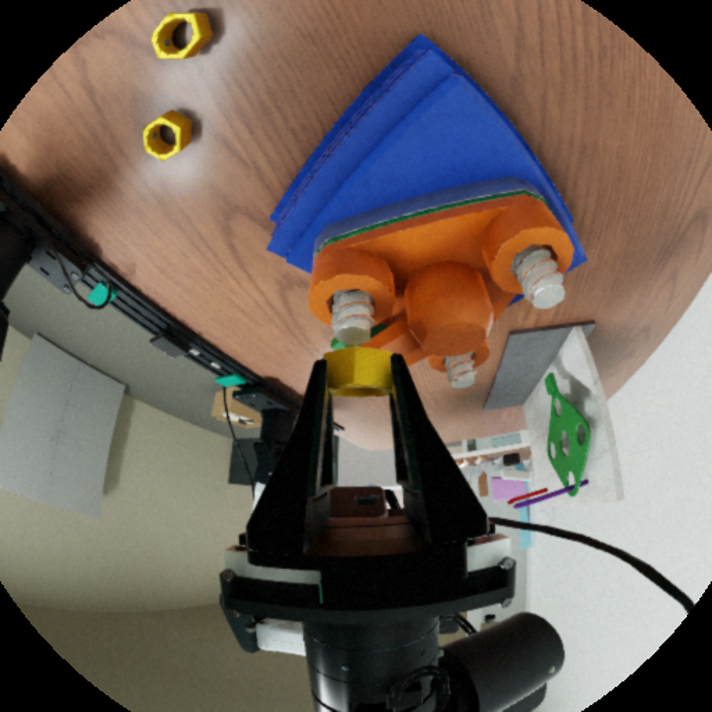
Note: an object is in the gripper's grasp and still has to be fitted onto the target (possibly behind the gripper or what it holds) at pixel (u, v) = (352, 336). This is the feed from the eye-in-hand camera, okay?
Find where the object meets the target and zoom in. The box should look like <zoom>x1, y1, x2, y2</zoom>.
<zoom>290, 300, 430, 440</zoom>
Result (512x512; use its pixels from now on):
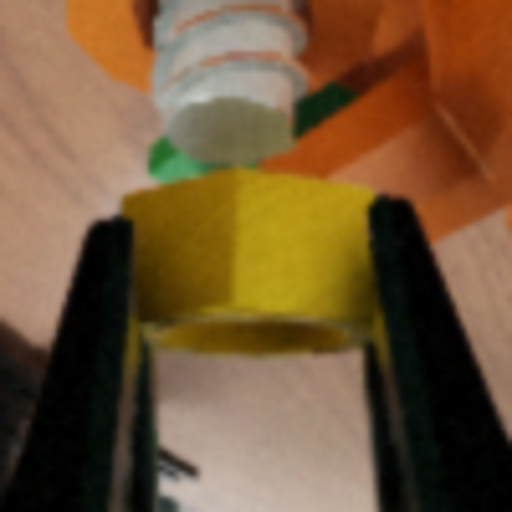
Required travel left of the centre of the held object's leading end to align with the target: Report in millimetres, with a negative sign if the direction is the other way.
+3.3
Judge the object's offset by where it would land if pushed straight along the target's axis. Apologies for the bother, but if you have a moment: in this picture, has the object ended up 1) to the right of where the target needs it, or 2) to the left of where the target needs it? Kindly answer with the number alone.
1
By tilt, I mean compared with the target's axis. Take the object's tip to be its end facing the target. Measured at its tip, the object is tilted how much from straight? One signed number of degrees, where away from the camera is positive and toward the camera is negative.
-12°
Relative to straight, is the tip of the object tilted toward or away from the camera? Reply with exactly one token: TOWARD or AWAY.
TOWARD
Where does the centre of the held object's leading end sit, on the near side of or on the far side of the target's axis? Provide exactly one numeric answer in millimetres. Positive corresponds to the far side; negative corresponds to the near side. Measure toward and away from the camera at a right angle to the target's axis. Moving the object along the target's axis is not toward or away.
+3.8
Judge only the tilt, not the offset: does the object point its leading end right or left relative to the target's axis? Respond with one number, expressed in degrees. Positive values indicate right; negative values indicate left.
0
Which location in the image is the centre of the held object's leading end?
(253, 210)
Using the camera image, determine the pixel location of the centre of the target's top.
(228, 133)
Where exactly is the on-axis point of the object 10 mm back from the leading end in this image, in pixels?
(253, 290)
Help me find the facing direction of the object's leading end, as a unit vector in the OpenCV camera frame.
[0.01, -0.95, 0.30]
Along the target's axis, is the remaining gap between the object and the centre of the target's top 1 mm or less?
No
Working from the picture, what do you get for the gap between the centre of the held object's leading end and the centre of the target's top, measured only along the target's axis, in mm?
8.8
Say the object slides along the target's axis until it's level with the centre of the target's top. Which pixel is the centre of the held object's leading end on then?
(254, 150)
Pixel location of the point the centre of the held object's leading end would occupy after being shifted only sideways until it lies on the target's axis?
(227, 195)
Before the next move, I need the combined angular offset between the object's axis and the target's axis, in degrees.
12
